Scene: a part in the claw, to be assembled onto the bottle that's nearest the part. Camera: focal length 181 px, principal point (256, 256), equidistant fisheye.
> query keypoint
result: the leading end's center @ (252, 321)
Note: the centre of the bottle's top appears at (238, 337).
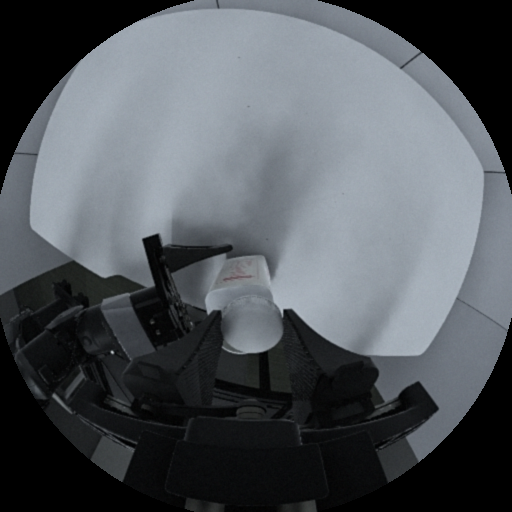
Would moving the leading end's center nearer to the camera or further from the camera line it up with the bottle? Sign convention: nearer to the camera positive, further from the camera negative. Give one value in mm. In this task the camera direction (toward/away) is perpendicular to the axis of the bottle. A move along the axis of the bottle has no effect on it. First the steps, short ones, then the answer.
Leading end at (252, 321), bottle at (238, 337)
Gap along the axis ≈ 2.6 mm
Pushed straight on, it lands at (252, 319)
Its miss has a component of 19.4 px nearer to the camera
Scale that way ≈ 1.1 px/mm
Offset = 19.4 / 1.1 = 17.6 mm
Answer: -17.6
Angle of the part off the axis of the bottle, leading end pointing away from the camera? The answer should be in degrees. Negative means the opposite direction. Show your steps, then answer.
Leading end at (252, 321)
10 mm back along its center line: (252, 330)
If it were straight, that would be at (252, 330)
The difference has a component of 0.3 px nearer to the camera
At about 1.24 px/mm, that's 0.3 / 1.24 = 0.2 mm
Its rear end leans asin(0.2 / 10) = 1° that way, so its leading end points further from the camera
Answer: +1
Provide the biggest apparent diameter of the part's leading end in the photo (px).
59
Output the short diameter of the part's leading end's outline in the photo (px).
48
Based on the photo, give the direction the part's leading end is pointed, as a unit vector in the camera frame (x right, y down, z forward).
[-0.01, -0.23, 0.97]
